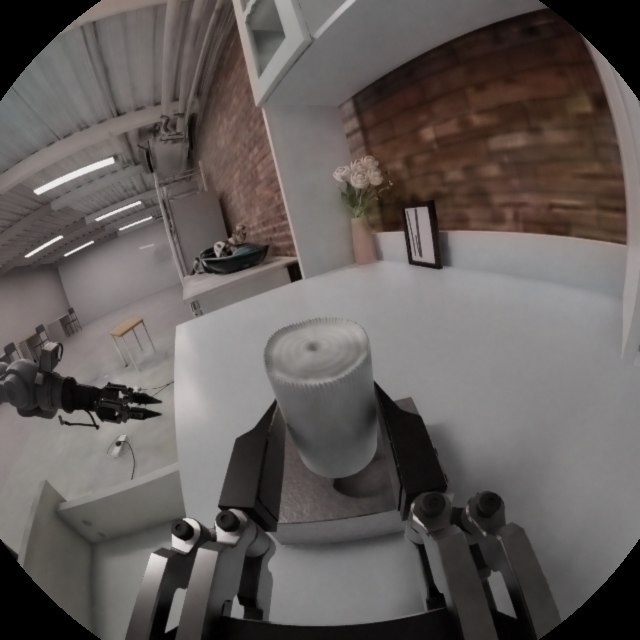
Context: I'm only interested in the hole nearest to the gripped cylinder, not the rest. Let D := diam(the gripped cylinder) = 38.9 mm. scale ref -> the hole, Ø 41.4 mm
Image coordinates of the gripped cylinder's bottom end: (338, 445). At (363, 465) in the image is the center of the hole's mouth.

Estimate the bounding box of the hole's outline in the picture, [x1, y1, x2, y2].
[326, 437, 402, 497]
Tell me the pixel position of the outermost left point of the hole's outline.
(325, 473)
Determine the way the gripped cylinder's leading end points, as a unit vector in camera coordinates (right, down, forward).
[0.17, 0.84, 0.52]
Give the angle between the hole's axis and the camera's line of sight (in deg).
37 deg
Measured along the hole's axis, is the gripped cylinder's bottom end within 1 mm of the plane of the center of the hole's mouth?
no
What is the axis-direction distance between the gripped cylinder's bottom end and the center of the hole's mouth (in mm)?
19 mm
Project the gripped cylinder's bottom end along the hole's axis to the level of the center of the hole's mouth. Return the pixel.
(344, 466)
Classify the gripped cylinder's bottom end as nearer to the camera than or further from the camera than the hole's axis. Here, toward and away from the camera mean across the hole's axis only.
further
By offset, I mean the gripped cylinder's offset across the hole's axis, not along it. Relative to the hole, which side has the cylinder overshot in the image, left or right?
Left
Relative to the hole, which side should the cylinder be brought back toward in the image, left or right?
Right
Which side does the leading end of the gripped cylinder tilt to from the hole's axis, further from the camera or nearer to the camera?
further
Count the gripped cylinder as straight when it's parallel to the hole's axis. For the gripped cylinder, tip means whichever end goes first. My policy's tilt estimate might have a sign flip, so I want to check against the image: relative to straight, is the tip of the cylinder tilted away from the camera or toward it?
The tip is tilted away from the camera.
